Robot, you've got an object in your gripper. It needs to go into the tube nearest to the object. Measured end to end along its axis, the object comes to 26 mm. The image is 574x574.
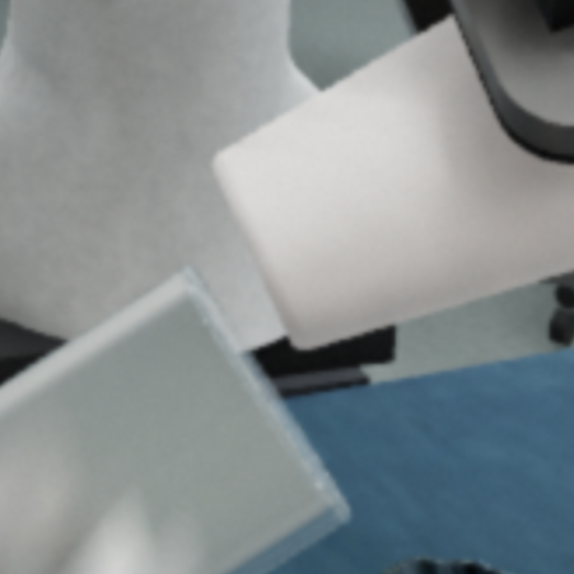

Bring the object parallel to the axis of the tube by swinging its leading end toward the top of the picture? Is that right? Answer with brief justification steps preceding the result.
Leading end at (251, 255)
10 mm back along its center line: (380, 198)
If it were straight, that would be at (369, 179)
The difference has a component of 22.4 px toward the bottom of the picture
At about 14.25 px/mm, that's 22.4 / 14.25 = 1.6 mm
Its tail end leans asin(1.6 / 10) = 9° that way, so its leading end points toward the top of the picture
So: No
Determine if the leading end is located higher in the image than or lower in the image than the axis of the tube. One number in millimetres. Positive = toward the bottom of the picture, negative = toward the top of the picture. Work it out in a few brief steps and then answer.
Leading end at (251, 255), tube at (270, 386)
Gap along the axis ≈ 4.0 mm
Pushed straight in, it lands at (204, 285)
Its miss has a component of 120.4 px toward the top of the picture
Scale that way ≈ 14.24 px/mm
Offset = 120.4 / 14.24 = 8.5 mm
So: -8.5
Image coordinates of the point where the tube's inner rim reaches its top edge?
(199, 275)
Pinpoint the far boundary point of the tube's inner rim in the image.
(269, 381)
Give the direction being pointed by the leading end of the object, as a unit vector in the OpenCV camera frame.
[-0.91, 0.41, 0.06]
